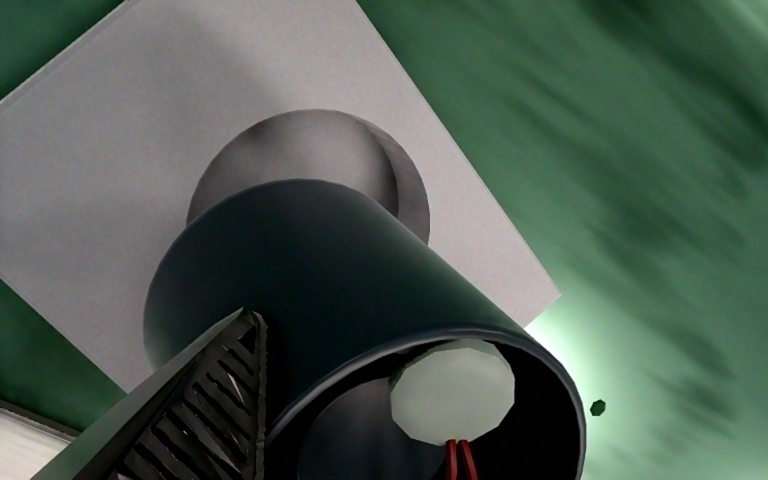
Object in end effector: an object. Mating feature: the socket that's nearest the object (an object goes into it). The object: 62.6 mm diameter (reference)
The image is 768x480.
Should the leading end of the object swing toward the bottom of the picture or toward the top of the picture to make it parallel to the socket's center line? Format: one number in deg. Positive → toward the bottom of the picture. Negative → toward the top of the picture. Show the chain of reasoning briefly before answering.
Leading end at (285, 307)
50 mm back along its center line: (371, 438)
If it were straight, that would be at (348, 408)
The difference has a component of 35.2 px toward the bottom of the picture
At about 5.29 px/mm, that's 35.2 / 5.29 = 6.7 mm
Its tail end leans asin(6.7 / 50) = 8° that way, so its leading end points toward the top of the picture
=> +8
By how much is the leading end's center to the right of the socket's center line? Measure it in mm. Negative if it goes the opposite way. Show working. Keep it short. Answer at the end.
Leading end at (285, 307), socket at (313, 235)
Gap along the axis ≈ 26.0 mm
Pushed straight in, it lands at (263, 272)
Its miss has a component of 51.8 px to the left
Scale that way ≈ 3.9 px/mm
Offset = 51.8 / 3.9 = 13.3 mm
=> -13.3
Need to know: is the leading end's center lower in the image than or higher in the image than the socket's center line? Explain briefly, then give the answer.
Leading end at (285, 307), socket at (313, 235)
Gap along the axis ≈ 26.0 mm
Pushed straight in, it lands at (263, 272)
Its miss has a component of 33.0 px toward the bottom of the picture
Scale that way ≈ 3.77 px/mm
Offset = 33.0 / 3.77 = 8.8 mm
=> Lower
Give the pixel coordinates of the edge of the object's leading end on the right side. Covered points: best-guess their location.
(410, 287)
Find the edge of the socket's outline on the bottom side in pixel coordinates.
(316, 350)
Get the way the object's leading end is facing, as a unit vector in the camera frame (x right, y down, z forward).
[-0.40, -0.38, 0.84]
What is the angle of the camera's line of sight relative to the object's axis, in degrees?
33 degrees
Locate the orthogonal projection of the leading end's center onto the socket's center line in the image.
(341, 264)
